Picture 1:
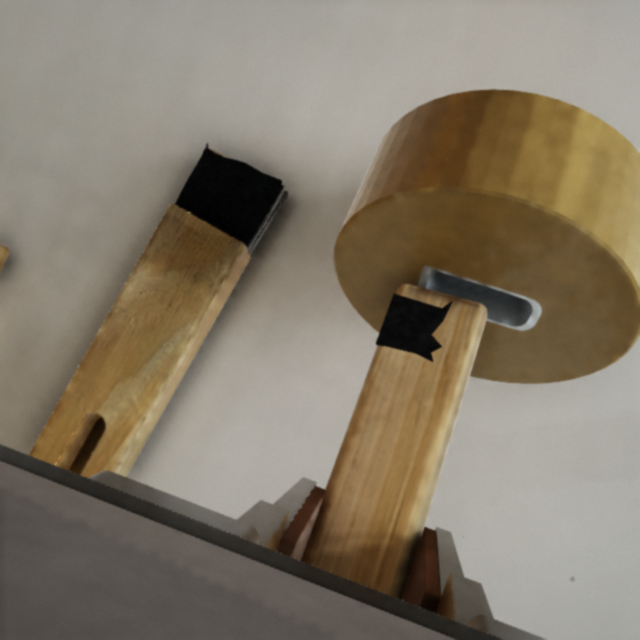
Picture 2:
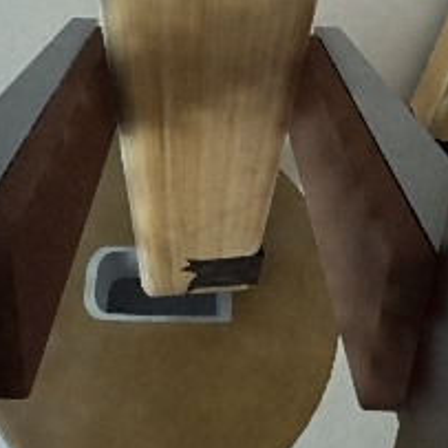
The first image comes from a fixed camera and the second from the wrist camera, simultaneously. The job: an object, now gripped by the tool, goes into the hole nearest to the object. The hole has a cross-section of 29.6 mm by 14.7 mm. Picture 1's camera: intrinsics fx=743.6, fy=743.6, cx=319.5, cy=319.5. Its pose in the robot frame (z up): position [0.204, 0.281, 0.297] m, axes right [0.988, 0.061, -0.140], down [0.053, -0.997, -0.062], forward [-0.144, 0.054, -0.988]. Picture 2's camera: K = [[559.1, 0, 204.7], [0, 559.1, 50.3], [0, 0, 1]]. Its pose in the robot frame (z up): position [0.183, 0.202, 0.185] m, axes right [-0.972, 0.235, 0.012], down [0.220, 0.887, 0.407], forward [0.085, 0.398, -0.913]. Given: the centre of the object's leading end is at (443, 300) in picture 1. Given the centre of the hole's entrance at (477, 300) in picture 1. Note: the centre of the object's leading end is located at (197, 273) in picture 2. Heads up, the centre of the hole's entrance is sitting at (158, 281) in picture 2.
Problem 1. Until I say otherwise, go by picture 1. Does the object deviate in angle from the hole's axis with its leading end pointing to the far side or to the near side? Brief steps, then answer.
If it were straight, the object would be seen about 55° from end-on
It's seen about 61° from end-on
Its back end leans 61 - 55 = 6° to the far side, so its leading end points to the near side
Answer: near side

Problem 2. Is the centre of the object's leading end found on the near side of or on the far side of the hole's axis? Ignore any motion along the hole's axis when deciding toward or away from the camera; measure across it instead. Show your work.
Picture 1: leading end at (443, 300), hole at (477, 300)
Picture 2: leading end at (197, 273), hole at (158, 281)
Let g be the gap along the axis, d the offset away from picture 1's camera, and s the offset to the right in picture 1
s ≈ -9.1 mm
In picture 1 it looks 2.5 mm out along the axis: 0.81 g + 0.58 d + 0.02 s = 2.5
In picture 2 it looks 0.2 mm out along the axis: 0.25 g + 0.95 d + 0.18 s = 0.2
Solving: g = 2.4 mm, d = 1.3 mm
Answer: far side

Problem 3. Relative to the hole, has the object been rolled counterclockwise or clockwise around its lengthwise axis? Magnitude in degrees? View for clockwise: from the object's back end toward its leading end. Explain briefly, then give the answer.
Across its leading end, its midline runs from (399, 288) to (488, 312)
Matched to the hole, that would run from (399, 286) to (487, 314)
So it's rolled about 5° counterclockwise
Answer: counterclockwise, 5 deg

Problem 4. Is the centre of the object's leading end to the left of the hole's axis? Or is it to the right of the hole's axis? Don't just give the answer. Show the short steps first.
Leading end at (443, 300), hole at (477, 300)
Gap along the axis ≈ 2.4 mm
Pushed straight in, it lands at (445, 293)
Its miss has a component of 32.8 px left
Scale that way ≈ 3.62 px/mm
Offset = 32.8 / 3.62 = 9.1 mm
Answer: left

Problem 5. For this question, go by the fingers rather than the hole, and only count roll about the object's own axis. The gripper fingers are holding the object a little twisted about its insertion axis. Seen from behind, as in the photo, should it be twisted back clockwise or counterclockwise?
Clockwise

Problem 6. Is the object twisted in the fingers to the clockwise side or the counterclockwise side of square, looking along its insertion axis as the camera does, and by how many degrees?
the counterclockwise side, 6 degrees
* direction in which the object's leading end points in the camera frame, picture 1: [0.34, -0.85, 0.40]
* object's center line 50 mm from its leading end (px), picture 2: (201, 158)
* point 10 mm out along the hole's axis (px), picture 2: (156, 269)
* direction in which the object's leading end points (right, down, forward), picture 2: [-0.03, 0.68, 0.73]
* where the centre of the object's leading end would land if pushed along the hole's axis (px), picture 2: (197, 275)
